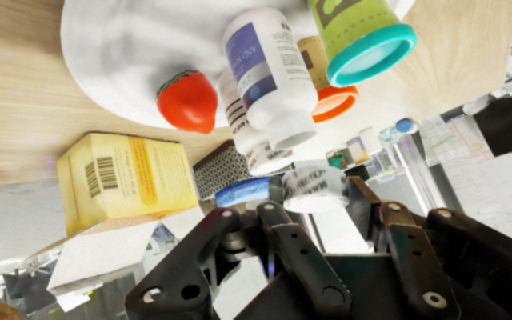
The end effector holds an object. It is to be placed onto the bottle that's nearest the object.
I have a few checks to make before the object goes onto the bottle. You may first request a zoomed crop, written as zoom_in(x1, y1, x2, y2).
zoom_in(240, 130, 360, 250)
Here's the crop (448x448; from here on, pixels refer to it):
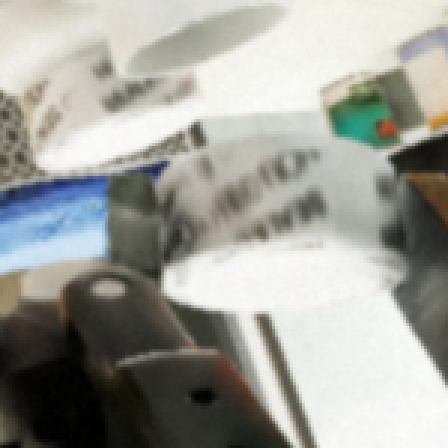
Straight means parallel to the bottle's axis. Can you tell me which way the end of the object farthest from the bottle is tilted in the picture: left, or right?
Left
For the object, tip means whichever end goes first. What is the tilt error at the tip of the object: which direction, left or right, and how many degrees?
Right, 14°
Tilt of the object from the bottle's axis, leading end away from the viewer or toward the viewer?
away
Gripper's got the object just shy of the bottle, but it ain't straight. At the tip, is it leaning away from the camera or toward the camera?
Away
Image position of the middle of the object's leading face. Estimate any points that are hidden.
(271, 177)
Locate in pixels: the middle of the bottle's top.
(204, 42)
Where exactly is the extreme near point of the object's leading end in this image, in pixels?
(265, 130)
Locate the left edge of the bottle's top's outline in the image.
(116, 75)
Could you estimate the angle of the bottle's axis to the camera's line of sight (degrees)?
76°
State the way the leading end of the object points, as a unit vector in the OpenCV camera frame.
[0.00, -0.91, 0.42]
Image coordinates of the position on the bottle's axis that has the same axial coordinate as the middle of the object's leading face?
(256, 180)
